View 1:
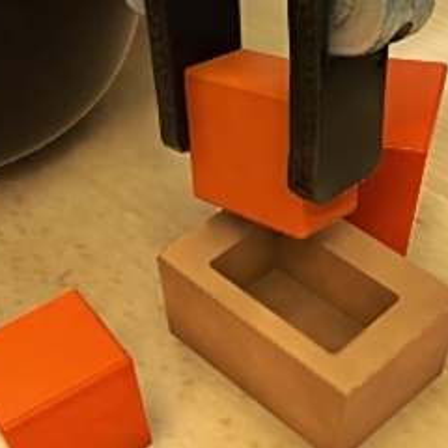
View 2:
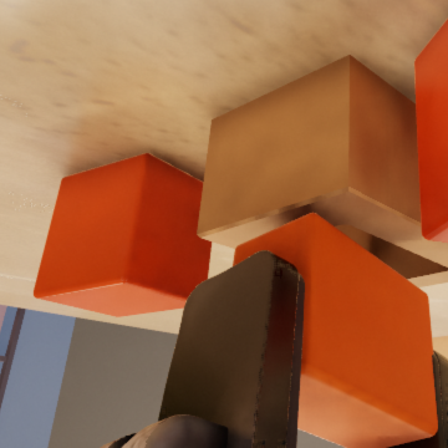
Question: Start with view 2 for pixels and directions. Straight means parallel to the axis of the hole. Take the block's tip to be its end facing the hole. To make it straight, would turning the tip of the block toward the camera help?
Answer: Yes
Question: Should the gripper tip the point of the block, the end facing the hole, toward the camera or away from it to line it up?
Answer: Toward the camera
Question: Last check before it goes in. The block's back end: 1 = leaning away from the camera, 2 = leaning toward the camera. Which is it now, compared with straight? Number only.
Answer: 2
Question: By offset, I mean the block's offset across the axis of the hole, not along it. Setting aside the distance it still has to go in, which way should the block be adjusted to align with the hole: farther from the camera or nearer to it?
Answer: Farther
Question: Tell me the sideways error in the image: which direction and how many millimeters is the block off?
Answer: Left, 5.1 mm
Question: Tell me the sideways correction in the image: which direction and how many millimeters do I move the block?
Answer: Right, 5.1 mm
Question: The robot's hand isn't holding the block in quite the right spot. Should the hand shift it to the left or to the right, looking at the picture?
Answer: It should shift it to the right.
